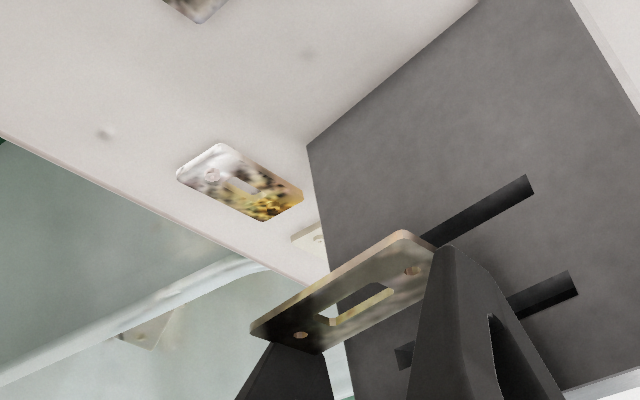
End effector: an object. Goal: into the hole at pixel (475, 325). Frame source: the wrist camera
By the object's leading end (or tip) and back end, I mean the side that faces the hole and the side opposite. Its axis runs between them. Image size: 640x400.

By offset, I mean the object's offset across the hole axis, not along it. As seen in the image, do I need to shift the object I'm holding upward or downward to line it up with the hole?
upward

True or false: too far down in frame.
True

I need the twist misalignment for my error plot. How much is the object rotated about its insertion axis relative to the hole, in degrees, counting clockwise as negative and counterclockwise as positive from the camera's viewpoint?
2°

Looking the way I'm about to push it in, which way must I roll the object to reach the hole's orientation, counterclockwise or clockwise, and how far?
Clockwise, 2°.

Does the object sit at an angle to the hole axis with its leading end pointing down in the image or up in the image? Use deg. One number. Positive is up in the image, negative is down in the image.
-9

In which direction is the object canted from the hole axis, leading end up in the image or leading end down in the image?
down

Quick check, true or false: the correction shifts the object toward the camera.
True

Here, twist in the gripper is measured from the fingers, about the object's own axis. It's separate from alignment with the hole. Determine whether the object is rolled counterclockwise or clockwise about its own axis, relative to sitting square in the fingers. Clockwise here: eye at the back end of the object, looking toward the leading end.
counterclockwise

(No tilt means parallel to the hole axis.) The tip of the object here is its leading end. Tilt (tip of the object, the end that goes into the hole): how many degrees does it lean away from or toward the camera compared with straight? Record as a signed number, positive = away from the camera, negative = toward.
-4°

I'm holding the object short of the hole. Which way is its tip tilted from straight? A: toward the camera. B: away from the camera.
A
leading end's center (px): (384, 315)
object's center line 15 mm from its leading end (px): (335, 294)
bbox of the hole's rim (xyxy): [394, 269, 578, 371]
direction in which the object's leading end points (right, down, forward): [0.73, 0.40, 0.56]
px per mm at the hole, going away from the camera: 3.8
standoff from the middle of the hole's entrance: 21 mm
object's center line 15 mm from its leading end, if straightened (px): (336, 306)
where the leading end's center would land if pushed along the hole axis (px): (441, 326)
